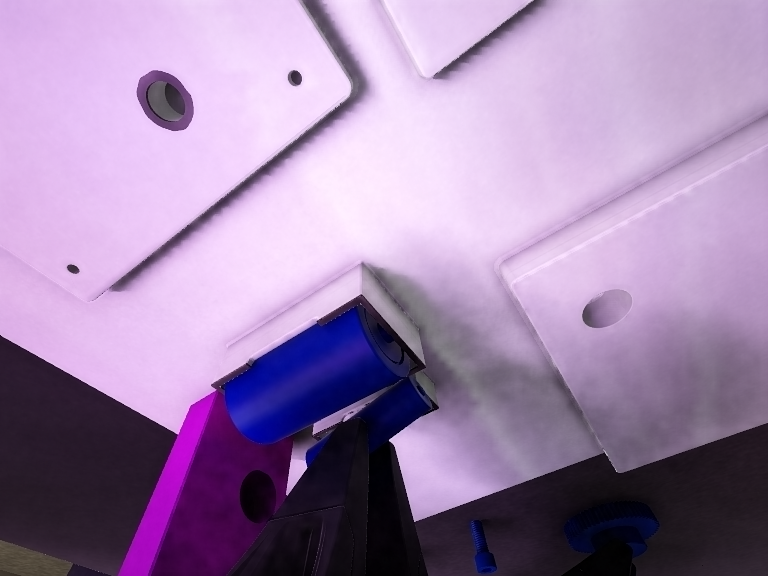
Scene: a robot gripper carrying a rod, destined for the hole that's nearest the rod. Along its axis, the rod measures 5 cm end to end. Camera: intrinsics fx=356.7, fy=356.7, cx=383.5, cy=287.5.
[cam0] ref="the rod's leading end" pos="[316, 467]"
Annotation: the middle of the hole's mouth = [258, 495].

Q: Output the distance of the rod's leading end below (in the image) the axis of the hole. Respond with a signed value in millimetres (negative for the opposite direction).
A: -0.5

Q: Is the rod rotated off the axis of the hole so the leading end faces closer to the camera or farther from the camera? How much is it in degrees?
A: 8° closer

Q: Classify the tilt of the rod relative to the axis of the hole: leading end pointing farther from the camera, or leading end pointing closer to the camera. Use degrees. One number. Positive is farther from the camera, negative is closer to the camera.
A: -8

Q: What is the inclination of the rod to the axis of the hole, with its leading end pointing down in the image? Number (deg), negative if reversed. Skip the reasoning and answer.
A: +11

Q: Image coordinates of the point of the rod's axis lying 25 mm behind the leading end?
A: [368, 429]

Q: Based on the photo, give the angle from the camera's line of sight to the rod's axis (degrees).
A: 62

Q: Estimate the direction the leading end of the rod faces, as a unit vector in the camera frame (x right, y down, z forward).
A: [-0.78, 0.61, 0.09]

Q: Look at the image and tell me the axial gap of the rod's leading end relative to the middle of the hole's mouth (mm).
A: 30.3

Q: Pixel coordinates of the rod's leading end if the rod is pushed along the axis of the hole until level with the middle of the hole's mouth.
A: [259, 494]
